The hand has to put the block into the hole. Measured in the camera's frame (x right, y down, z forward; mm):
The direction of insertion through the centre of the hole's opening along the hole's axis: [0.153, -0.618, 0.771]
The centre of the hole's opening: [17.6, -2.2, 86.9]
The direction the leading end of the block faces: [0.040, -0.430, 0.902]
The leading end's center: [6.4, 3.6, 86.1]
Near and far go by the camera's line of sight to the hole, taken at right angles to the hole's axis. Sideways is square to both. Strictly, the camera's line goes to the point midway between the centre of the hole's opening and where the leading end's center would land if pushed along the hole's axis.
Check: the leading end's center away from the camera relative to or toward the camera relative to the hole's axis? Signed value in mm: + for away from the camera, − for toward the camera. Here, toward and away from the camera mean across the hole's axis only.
4
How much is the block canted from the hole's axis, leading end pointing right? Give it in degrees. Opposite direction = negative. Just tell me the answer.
-7
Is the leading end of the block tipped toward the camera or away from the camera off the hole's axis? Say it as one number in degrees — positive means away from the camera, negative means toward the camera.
13
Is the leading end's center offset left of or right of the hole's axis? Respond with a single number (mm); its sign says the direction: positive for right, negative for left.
-10
